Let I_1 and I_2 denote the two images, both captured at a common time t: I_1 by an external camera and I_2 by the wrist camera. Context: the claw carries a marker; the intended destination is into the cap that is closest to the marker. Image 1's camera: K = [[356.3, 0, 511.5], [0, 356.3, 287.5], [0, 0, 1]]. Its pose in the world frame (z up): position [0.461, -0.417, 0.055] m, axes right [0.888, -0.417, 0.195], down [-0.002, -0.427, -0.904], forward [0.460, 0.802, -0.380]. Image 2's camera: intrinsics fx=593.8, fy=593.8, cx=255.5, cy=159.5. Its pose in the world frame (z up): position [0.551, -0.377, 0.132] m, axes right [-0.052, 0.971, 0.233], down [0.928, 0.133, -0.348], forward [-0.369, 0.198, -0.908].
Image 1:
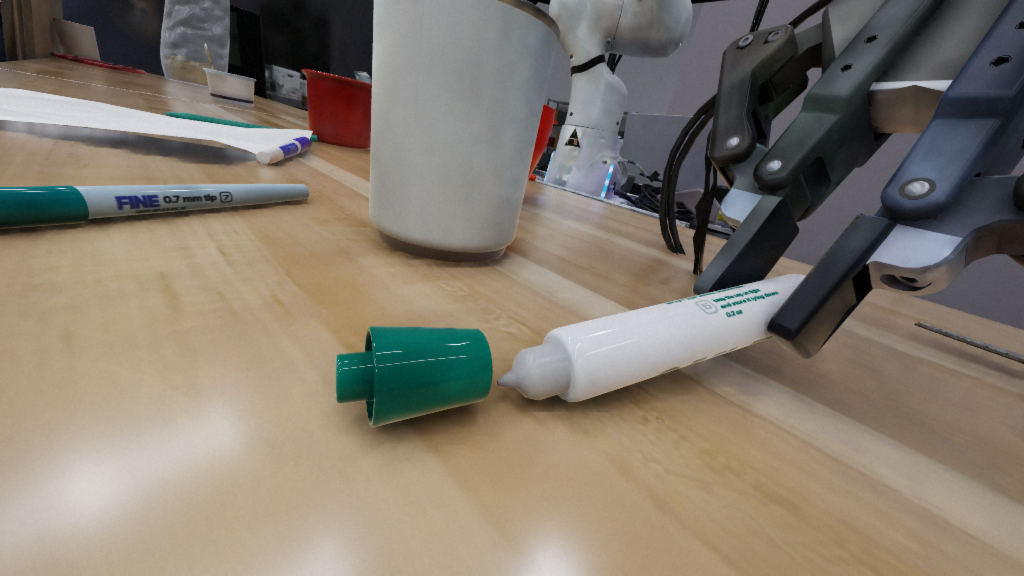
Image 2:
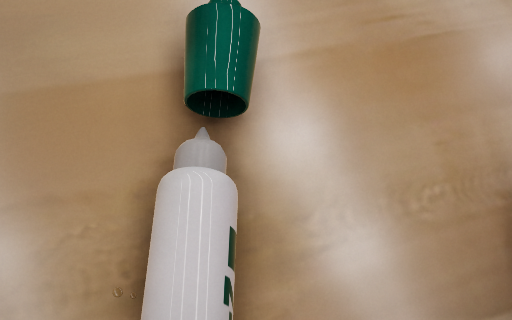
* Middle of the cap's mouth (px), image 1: [478, 363]
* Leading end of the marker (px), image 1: [497, 383]
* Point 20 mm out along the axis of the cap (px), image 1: [556, 355]
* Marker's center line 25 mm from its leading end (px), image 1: [592, 356]
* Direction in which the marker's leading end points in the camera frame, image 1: [-0.91, 0.16, -0.38]
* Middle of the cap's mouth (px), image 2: [216, 104]
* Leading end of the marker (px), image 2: [203, 128]
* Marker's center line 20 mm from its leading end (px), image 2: [196, 204]
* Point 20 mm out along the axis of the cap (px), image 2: [209, 186]
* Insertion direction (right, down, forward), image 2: [0.05, -0.93, 0.37]
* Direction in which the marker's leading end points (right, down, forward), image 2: [0.02, -0.85, 0.53]
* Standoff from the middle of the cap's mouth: 5 mm
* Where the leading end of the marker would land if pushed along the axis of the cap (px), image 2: [204, 110]
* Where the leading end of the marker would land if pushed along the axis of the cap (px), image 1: [478, 386]
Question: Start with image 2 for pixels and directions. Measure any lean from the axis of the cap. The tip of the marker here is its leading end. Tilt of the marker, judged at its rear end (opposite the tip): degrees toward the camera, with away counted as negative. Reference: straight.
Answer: 10°
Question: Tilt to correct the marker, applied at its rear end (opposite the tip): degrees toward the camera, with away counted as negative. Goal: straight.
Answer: -10°
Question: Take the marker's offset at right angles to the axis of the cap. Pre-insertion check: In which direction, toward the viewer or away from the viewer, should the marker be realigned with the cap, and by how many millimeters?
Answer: Toward the viewer, 4 mm
